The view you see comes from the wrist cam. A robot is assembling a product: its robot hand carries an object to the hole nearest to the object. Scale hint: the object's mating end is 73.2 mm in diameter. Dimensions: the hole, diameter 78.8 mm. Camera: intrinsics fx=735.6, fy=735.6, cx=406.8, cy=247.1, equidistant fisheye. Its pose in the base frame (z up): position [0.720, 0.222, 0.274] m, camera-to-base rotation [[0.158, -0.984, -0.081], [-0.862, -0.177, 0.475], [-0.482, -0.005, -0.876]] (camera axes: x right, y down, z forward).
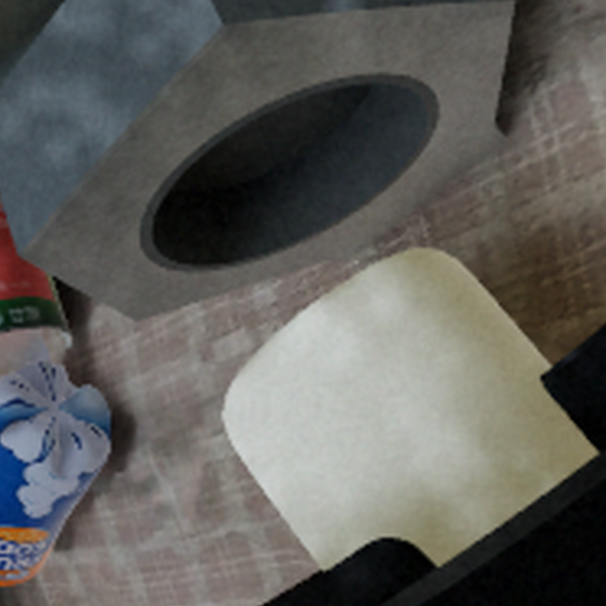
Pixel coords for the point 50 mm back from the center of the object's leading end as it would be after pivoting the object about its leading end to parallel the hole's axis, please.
(425, 507)
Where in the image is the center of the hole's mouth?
(294, 184)
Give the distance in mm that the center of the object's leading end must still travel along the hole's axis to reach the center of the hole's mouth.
37 mm
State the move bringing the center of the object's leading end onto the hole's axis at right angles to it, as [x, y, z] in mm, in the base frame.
[7.9, -8.4, 0.4]
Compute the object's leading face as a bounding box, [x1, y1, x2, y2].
[221, 243, 430, 408]
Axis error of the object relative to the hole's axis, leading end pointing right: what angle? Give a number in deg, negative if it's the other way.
-10
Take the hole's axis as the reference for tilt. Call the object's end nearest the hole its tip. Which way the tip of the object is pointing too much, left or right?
It points too much to the left.
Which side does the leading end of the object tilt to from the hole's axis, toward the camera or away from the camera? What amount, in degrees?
away, 1°
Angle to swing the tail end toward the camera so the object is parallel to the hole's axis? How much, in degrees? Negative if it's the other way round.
-1
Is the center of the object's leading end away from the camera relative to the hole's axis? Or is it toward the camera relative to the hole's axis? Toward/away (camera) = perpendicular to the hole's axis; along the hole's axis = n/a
away
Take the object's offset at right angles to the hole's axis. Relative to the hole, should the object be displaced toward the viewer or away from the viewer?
Toward the viewer
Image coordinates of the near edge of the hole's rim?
(264, 114)
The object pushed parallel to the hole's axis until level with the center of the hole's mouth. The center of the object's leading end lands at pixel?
(267, 209)
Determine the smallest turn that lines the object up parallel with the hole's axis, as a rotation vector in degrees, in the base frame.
[-3, 3, -8]
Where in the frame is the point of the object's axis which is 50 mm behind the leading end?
(453, 488)
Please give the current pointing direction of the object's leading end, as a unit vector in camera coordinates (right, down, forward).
[-0.62, -0.75, 0.25]
